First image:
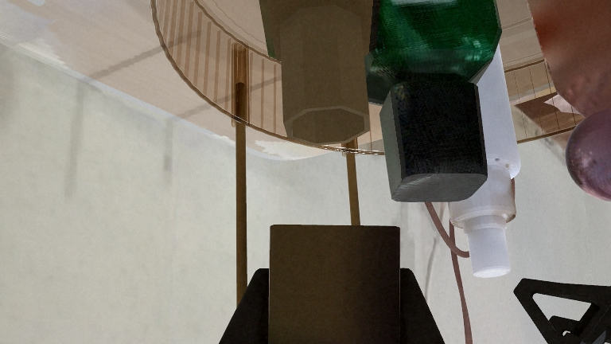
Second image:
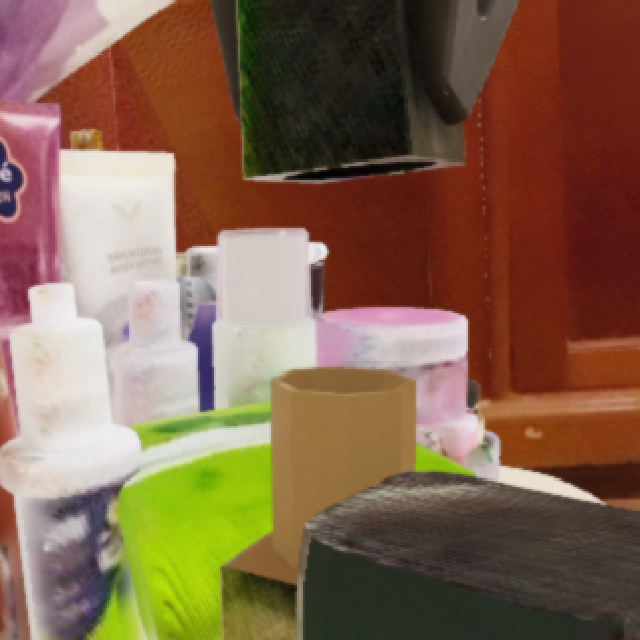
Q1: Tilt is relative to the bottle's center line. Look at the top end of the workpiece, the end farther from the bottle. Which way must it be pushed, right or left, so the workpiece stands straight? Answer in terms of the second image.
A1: Right
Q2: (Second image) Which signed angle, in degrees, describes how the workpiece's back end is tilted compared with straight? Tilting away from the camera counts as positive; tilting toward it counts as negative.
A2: +2°
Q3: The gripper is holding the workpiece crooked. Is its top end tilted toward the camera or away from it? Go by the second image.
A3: away
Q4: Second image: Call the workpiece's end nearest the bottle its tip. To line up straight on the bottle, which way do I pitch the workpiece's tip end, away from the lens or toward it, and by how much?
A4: Away from the lens, 2°
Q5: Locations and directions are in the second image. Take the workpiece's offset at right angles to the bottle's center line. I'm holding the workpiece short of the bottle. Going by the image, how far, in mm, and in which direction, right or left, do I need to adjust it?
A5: 2.6 mm, left
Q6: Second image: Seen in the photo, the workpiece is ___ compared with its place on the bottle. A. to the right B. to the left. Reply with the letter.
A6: A
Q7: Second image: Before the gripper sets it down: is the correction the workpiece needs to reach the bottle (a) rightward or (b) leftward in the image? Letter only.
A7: b
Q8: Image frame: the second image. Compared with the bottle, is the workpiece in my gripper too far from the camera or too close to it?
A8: It's too far from the camera.
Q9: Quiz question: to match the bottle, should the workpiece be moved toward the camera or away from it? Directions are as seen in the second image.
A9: Toward it
